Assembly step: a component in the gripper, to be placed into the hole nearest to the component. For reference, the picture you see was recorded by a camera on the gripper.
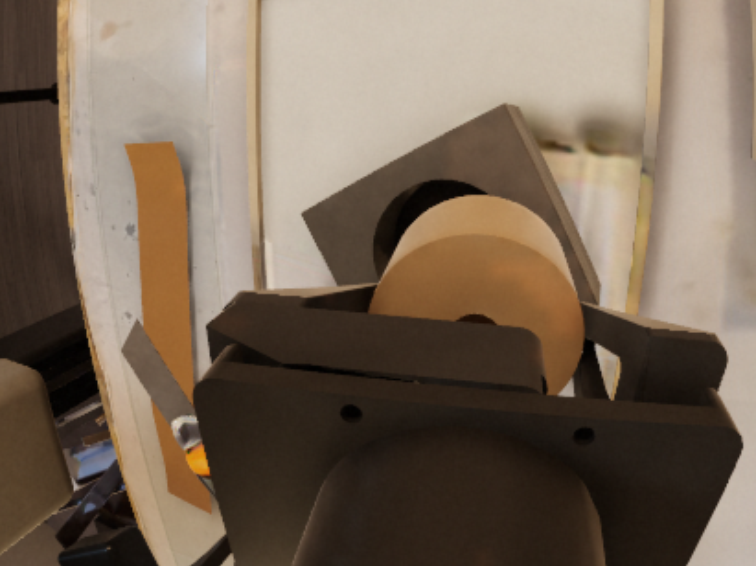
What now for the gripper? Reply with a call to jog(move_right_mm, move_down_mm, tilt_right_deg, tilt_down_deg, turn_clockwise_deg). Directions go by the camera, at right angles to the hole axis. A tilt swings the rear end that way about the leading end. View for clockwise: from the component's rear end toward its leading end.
jog(-22.3, -0.8, -11, -6, 0)

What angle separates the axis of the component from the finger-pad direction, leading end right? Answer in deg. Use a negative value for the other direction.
0

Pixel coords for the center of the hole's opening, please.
(445,257)

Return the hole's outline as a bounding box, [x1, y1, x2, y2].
[373, 180, 521, 330]

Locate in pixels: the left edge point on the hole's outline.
(372,251)

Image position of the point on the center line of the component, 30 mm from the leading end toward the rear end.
(476,314)

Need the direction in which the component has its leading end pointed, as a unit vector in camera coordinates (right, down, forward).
[0.12, -0.45, 0.89]

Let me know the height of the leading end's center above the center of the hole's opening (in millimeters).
30 mm

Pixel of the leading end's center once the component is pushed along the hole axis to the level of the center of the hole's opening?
(494,262)

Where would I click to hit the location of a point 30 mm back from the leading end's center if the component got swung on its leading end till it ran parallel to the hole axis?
(460,304)
